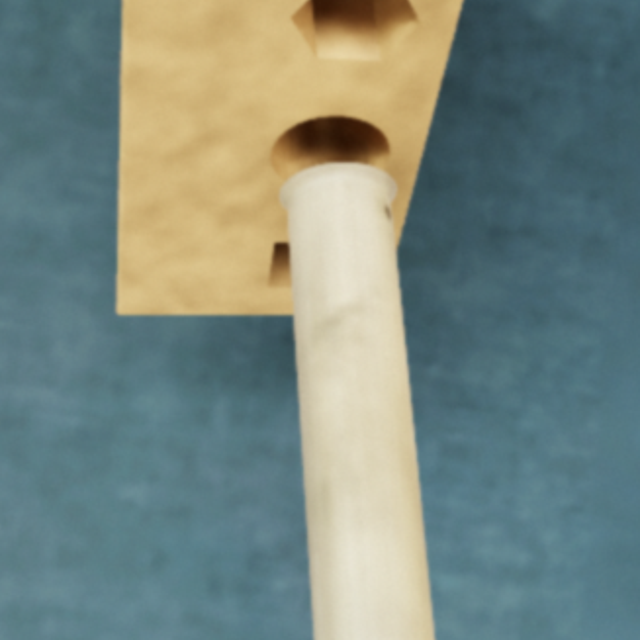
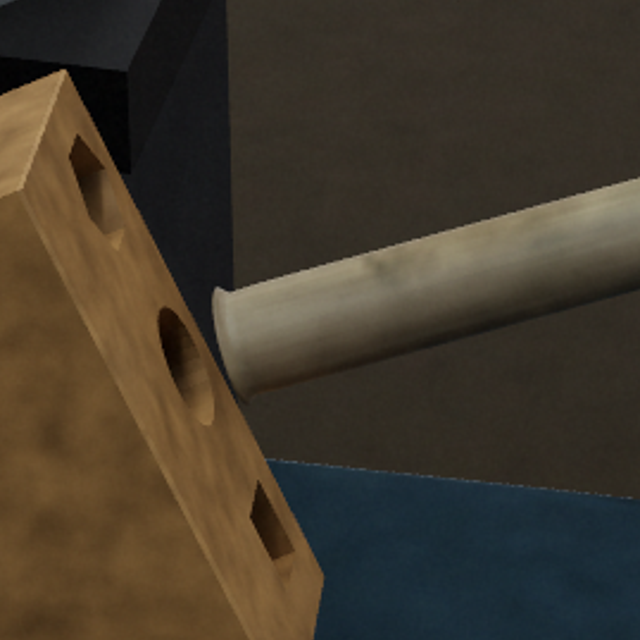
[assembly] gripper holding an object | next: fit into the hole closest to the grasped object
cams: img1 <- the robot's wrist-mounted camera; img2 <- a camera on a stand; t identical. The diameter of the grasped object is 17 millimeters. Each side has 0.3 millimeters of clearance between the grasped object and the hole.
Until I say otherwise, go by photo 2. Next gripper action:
Swing the object's rear end 6° up in the image and 3° towards the camera, pivoting on its leading end. Shift the object 1 mm towards the camera. Then push it straight in.
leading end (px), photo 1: (338, 193)
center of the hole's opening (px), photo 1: (330, 154)
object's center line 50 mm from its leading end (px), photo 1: (364, 527)
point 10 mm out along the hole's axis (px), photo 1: (335, 208)
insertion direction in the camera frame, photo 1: [-0.12, -0.78, 0.61]
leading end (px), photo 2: (232, 346)
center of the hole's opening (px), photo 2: (186, 365)
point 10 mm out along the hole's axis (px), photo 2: (250, 340)
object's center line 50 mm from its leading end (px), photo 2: (575, 253)
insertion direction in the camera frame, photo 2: [-0.90, 0.36, 0.22]
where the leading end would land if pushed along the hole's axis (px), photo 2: (187, 364)
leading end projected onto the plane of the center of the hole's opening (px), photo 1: (334, 155)
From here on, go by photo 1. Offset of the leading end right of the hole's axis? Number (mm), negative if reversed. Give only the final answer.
1
